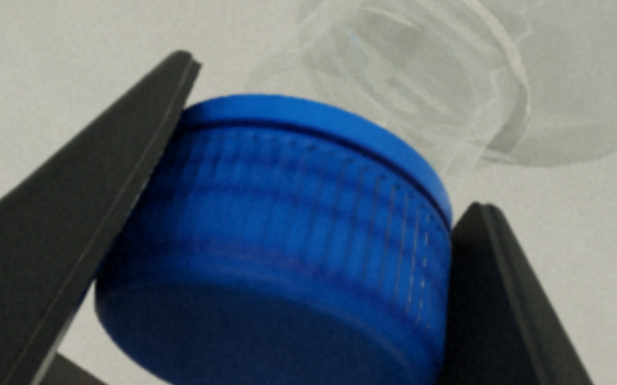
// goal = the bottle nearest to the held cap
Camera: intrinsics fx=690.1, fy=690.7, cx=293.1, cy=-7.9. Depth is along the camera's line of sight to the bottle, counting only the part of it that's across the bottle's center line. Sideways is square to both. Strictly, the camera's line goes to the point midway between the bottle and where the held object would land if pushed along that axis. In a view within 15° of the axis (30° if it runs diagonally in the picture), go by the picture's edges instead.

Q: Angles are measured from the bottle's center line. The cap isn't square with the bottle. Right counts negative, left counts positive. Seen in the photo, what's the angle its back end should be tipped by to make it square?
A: 22.7°
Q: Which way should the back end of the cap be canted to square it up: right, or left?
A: It should be canted left.
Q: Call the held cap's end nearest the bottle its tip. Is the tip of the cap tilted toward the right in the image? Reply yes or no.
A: no
